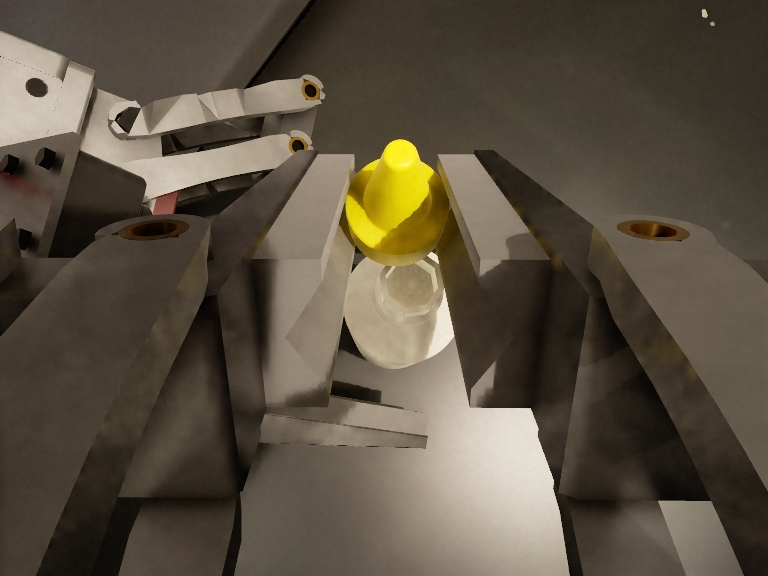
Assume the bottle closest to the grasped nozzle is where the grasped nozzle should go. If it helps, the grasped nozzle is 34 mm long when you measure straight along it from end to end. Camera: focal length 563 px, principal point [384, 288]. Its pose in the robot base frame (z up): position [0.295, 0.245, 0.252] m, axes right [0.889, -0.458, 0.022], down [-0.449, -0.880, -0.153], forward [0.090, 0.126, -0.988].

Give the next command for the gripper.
Shift the grasped nozzle 4.2 mm right and 10.4 mm down in the image. Then slide it straight on.

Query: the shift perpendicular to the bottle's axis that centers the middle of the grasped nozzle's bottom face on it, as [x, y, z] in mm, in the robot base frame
[-1.0, -11.2, 0.0]

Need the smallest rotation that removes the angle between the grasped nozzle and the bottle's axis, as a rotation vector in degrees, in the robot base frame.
[2, 0, 0]

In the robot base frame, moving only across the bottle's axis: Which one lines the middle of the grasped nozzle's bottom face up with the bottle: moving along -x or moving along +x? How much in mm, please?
1.0 mm -x
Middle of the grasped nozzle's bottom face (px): [396, 221]
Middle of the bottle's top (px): [411, 281]
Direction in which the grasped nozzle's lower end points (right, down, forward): [0.00, 0.19, 0.98]

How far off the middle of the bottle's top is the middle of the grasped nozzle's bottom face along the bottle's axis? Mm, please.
Can't tell exactly from nearly end-on: probably 4 to 18 mm. A side view would help.
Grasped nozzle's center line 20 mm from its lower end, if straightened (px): [401, 190]
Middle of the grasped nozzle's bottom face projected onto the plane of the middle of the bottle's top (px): [393, 237]
